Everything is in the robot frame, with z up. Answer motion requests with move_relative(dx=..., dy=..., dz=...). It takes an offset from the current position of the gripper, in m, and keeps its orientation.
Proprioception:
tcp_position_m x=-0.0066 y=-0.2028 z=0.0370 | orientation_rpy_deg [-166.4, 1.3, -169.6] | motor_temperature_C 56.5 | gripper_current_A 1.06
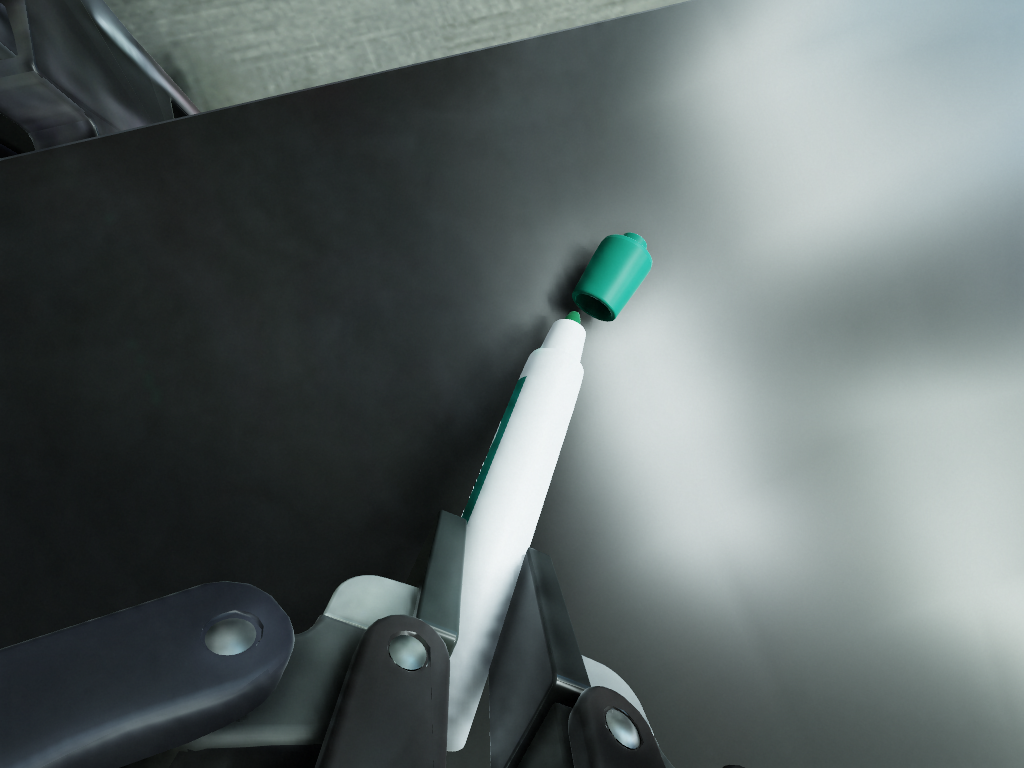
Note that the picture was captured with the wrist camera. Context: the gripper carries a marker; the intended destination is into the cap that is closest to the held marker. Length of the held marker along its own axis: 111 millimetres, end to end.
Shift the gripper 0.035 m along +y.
move_relative(dx=0.0000, dy=0.0350, dz=0.0000)
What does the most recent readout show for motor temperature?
56.5 C
